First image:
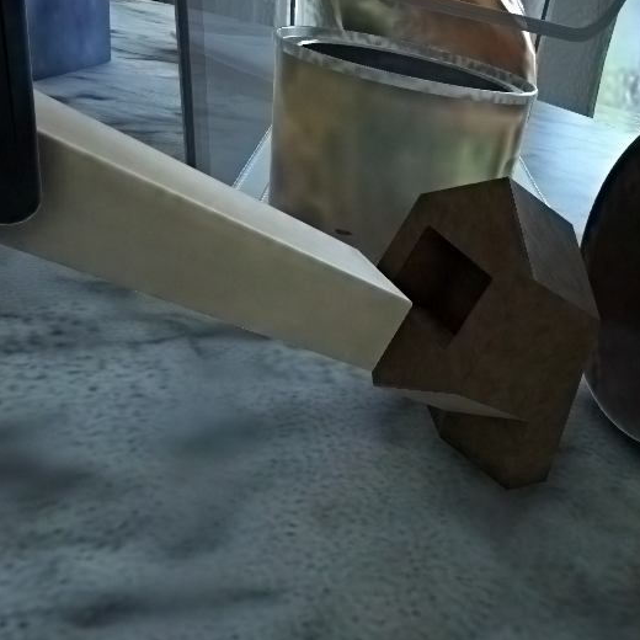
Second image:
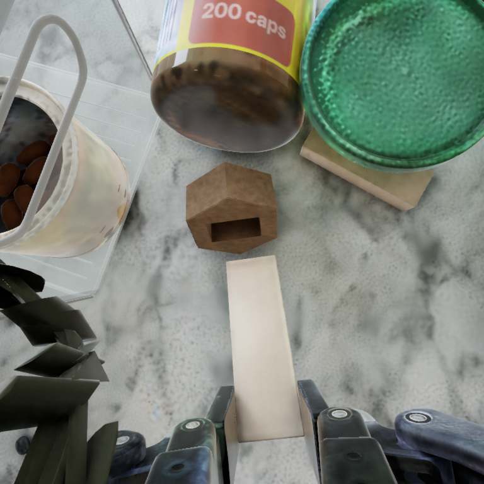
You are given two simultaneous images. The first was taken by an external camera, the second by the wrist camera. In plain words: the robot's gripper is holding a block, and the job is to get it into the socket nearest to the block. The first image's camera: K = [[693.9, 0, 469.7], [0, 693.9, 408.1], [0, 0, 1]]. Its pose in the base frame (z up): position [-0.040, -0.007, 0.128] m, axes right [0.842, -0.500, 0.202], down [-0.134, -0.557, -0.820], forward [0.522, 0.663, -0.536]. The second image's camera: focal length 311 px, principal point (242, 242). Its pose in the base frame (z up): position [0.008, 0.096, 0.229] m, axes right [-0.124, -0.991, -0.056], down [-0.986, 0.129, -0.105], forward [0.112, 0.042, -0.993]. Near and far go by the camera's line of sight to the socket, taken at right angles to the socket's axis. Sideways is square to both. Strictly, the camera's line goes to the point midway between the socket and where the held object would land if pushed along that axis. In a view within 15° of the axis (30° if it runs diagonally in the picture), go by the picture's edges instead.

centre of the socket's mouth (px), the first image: (435, 284)
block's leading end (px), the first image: (364, 308)
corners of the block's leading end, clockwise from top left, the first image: (357, 248), (415, 303), (372, 373), (321, 311)
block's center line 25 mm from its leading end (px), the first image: (243, 256)
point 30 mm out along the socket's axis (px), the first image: (315, 222)
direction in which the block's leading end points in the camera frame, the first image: [0.68, 0.23, 0.70]
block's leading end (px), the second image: (251, 264)
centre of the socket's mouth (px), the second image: (234, 230)
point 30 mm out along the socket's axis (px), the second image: (239, 283)
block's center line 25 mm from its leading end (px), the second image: (257, 311)
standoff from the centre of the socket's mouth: 16.3 mm
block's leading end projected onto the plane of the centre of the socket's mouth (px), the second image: (248, 237)
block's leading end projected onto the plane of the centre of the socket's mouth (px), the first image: (427, 335)

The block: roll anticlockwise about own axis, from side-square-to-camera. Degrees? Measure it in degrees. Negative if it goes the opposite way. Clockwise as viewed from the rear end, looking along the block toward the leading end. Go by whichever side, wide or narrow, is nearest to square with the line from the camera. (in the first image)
-14.3

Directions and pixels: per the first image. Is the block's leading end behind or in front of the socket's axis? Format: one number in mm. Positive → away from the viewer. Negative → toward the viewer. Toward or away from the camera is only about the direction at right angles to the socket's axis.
-4.4

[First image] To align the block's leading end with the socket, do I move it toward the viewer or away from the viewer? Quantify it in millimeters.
4.4 mm away

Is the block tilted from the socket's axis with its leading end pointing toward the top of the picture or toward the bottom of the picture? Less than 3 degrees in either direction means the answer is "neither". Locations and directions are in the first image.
neither

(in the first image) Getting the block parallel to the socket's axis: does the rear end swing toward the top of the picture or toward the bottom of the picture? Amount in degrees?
0.6 degrees up

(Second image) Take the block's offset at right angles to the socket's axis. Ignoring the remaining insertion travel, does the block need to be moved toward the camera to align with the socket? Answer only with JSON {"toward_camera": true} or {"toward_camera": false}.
{"toward_camera": true}

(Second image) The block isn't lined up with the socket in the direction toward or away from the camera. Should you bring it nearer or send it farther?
Nearer

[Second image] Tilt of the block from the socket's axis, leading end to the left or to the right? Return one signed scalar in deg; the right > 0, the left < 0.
+0.1

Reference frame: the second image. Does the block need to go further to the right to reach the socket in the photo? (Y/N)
N

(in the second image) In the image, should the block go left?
Yes
